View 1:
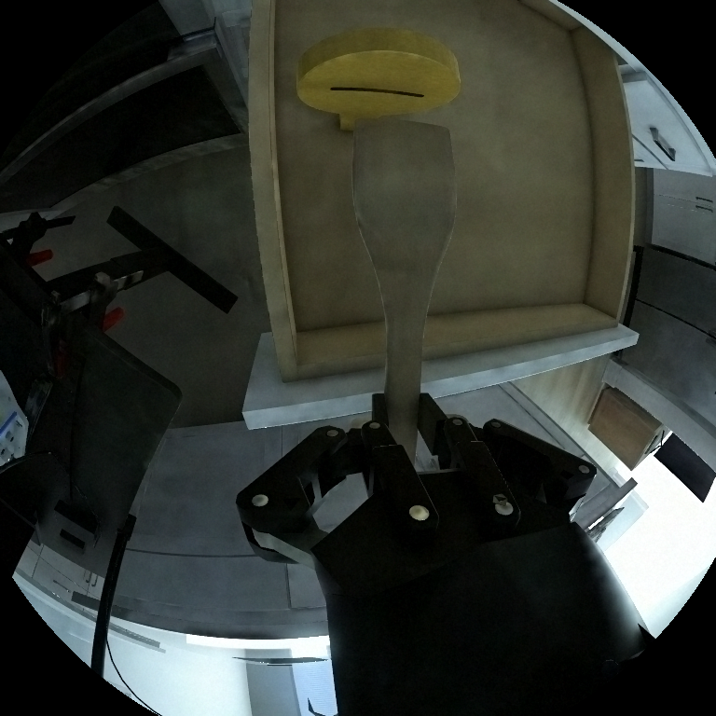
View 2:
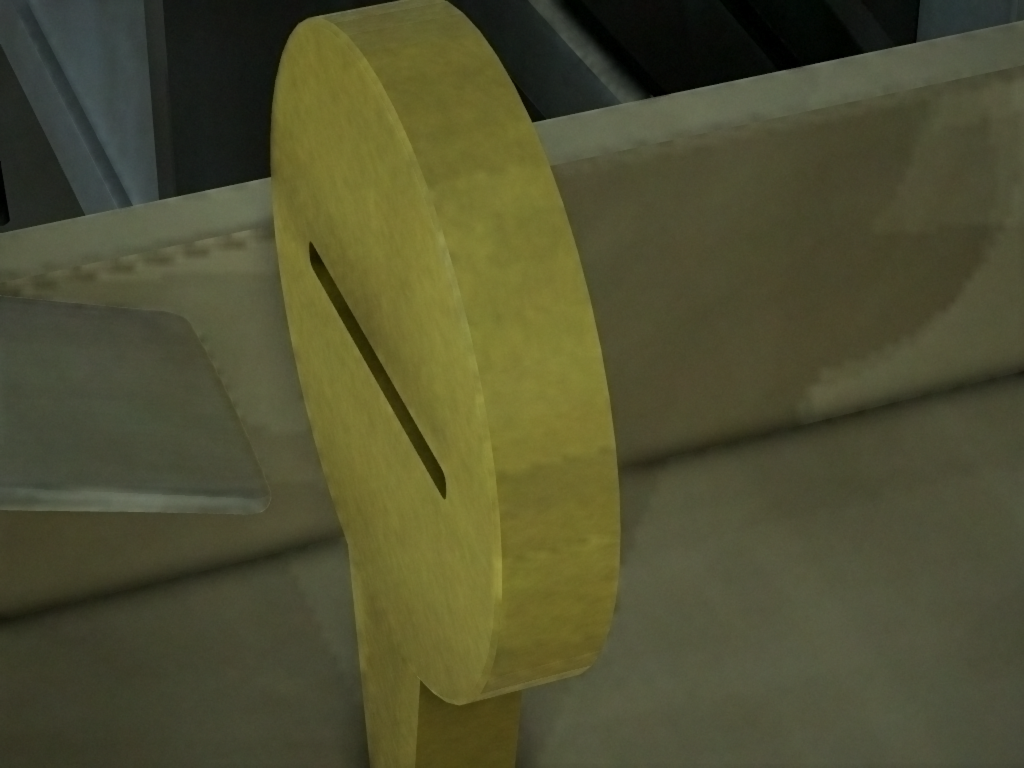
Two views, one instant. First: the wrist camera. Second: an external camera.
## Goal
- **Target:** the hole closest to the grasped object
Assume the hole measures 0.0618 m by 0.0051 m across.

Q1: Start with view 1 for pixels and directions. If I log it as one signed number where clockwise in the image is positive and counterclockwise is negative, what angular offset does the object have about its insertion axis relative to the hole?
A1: -10°

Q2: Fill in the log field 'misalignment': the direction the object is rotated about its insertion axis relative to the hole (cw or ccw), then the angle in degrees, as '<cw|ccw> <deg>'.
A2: ccw 10

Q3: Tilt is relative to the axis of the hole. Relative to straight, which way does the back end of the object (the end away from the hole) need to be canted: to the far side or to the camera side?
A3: Far side

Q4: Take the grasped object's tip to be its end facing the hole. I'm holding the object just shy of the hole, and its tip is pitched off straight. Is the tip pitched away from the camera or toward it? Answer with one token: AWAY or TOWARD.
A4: AWAY

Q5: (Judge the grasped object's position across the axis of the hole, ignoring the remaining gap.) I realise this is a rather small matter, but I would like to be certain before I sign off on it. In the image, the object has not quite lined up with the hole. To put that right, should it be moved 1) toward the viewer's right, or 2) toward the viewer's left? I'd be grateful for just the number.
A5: 2

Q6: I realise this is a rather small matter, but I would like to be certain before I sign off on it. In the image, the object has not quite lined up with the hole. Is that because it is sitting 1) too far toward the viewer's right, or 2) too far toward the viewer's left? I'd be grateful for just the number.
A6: 1

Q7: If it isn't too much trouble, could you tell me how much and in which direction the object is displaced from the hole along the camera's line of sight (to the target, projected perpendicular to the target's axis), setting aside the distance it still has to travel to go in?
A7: 3 mm toward the camera

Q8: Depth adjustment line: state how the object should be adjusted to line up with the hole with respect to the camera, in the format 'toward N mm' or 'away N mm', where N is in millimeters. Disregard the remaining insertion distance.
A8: away 3 mm

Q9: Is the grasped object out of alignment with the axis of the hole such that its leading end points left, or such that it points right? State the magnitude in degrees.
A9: right, 1 deg

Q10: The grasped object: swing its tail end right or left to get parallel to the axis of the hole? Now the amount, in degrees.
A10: right, 1 deg

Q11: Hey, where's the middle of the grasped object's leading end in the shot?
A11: (403, 120)

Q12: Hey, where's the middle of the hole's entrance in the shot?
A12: (379, 90)

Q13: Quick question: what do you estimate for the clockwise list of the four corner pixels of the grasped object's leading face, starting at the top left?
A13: (358, 116), (445, 125), (444, 127), (358, 118)

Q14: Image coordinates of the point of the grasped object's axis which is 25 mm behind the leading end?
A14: (404, 152)

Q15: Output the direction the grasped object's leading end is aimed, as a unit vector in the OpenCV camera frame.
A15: [0.01, -0.98, -0.22]

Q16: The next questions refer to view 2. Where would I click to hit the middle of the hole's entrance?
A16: (374, 364)

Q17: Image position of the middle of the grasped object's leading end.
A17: (233, 408)

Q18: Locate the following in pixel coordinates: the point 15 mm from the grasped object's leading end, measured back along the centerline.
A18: (128, 403)

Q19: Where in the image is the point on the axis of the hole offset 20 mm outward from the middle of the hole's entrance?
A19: (243, 393)

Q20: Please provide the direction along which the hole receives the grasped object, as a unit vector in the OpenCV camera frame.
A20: [0.93, -0.21, 0.28]

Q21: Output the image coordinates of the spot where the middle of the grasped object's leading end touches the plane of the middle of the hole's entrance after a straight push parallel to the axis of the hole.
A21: (400, 371)

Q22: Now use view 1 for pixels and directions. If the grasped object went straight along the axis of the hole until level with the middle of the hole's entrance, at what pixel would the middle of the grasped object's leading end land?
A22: (400, 88)

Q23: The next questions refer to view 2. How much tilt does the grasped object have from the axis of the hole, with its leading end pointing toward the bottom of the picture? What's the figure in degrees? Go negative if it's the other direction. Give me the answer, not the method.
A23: 15

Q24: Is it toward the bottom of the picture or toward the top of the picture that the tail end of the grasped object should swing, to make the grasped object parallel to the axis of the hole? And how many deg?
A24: down, 15 deg
